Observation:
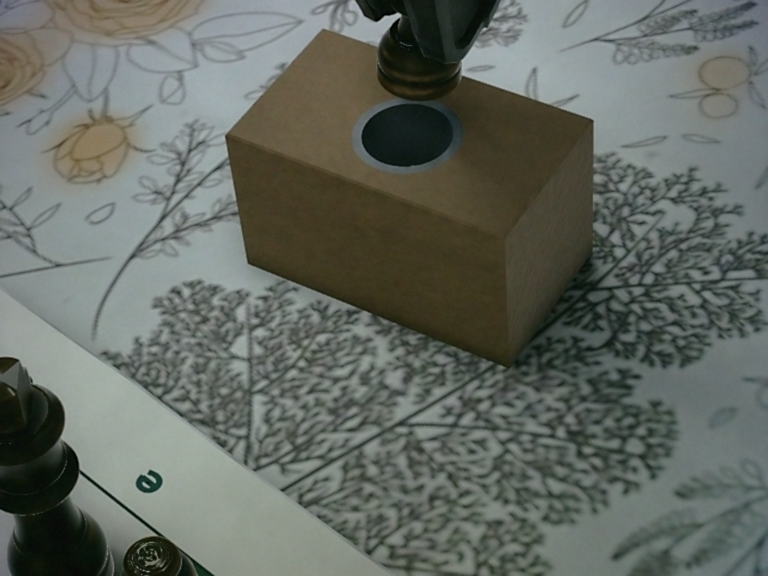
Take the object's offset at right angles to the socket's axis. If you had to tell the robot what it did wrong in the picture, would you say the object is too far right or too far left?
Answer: I'd say it's too far right.
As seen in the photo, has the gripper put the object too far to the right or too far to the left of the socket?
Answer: It has put it too far to the right.
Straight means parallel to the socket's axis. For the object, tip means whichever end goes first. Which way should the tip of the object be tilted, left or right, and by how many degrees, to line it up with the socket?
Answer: Right, 5 degrees
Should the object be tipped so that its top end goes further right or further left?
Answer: left
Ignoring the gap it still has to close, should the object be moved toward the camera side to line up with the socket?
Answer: Yes
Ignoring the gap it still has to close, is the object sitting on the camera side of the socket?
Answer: No
